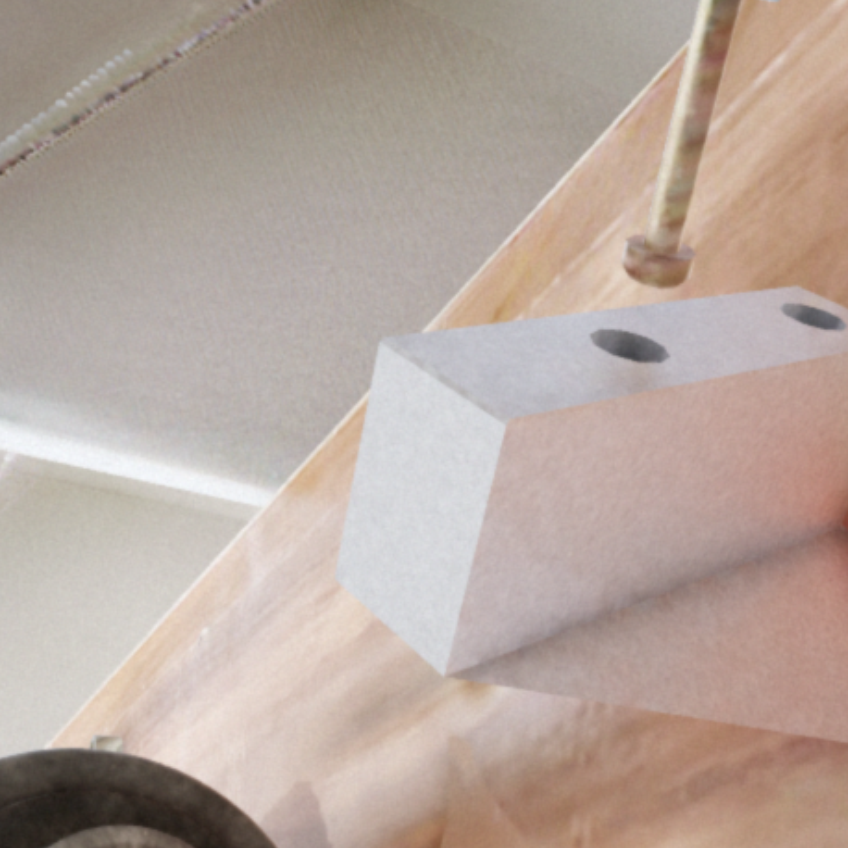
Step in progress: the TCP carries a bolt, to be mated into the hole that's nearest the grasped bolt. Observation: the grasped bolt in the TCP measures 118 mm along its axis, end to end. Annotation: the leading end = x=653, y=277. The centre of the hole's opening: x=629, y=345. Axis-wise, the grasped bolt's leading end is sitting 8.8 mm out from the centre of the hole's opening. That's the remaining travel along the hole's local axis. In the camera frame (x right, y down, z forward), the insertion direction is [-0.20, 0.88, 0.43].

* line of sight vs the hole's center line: 71°
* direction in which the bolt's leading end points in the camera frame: [-0.15, 0.86, 0.48]
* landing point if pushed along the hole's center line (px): x=634, y=342
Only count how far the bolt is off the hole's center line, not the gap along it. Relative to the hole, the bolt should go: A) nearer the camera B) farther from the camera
A
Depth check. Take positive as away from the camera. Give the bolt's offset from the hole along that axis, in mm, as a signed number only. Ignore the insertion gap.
+1.8
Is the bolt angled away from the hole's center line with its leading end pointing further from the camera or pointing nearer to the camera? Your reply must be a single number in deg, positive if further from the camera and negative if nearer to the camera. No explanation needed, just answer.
4
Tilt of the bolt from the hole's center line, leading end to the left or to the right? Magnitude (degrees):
right, 2°
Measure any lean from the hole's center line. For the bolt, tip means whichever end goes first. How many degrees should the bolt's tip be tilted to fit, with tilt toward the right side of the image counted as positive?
-2°
